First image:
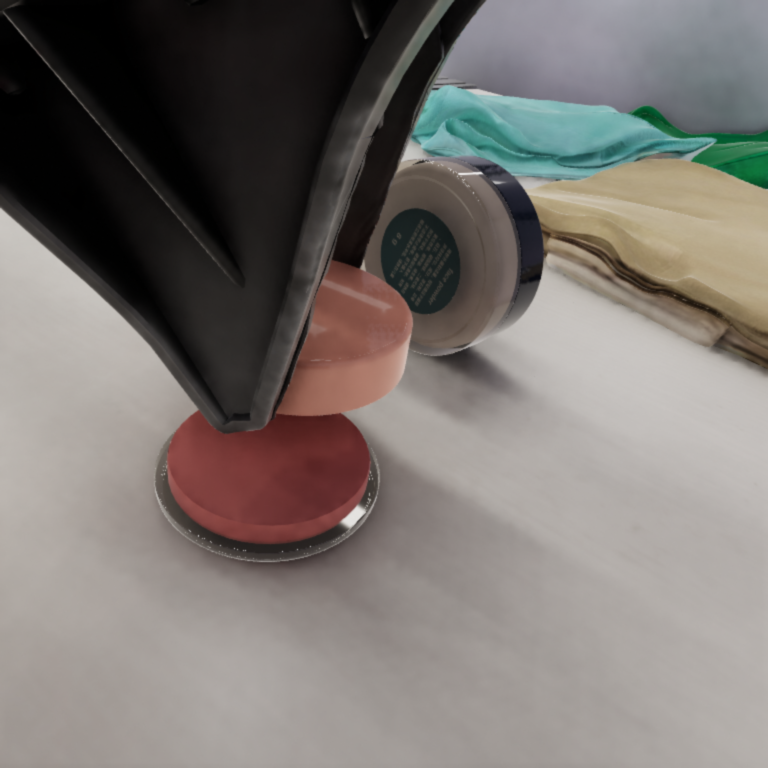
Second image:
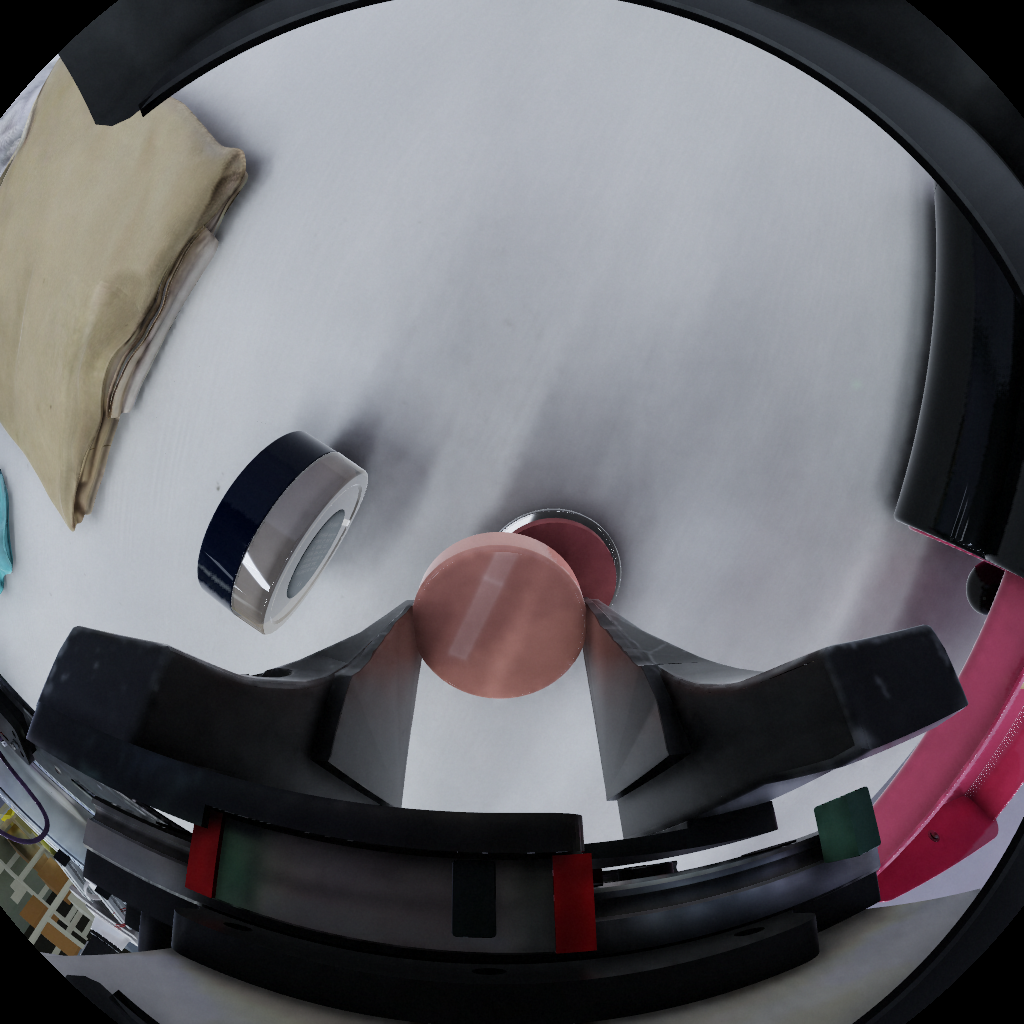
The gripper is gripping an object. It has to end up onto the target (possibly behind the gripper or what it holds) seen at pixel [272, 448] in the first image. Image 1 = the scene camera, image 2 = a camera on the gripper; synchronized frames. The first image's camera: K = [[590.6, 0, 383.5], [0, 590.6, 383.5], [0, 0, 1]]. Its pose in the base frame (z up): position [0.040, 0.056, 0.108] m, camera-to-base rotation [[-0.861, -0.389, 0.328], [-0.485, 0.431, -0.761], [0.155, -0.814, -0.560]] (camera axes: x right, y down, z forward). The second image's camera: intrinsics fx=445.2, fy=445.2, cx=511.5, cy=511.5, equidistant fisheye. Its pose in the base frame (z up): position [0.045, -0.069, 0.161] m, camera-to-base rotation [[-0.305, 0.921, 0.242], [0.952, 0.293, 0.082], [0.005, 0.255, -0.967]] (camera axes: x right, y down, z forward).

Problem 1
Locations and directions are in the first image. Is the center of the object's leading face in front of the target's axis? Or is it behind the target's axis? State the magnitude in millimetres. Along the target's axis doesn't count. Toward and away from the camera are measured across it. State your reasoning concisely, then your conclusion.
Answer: The first image: leading end at (297, 347), target at (272, 448)
The second image: leading end at (499, 611), target at (553, 584)
Let g be the gap along the axis, d the offset away from the first image's camera, and s the offset to the right in the first image
s ≈ 4.1 mm
In the first image it looks 25.9 mm out along the axis: 0.75 g + 0.66 d - 0.01 s = 25.9
In the second image it looks -19.4 mm across the axis (right is positive): -1.0 d - 0.06 s = -19.4
Solving: g = 17.7 mm, d = 19.2 mm
Answer: behind, 19.2 mm
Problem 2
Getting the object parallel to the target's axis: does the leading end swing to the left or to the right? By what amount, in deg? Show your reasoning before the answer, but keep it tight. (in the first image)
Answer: Leading end at (297, 347)
10 mm back along its center line: (300, 312)
If it were straight, that would be at (299, 312)
The difference has a component of 0.2 px to the right
At about 4.13 px/mm, that's 0.2 / 4.13 = 0.0 mm
Its rear end leans asin(0.0 / 10) = 0° that way
Answer: 0 degrees
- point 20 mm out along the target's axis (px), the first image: (276, 381)
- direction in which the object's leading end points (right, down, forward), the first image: [-0.16, 0.81, 0.57]
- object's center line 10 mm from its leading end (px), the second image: (499, 625)
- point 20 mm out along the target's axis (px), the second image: (558, 609)
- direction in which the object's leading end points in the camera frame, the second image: [-0.01, -0.25, 0.97]
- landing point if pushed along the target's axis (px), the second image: (500, 589)
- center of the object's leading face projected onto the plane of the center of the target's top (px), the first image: (292, 402)
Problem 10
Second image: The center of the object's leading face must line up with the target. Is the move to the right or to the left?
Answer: right
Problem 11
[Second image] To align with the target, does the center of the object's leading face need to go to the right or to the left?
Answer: right
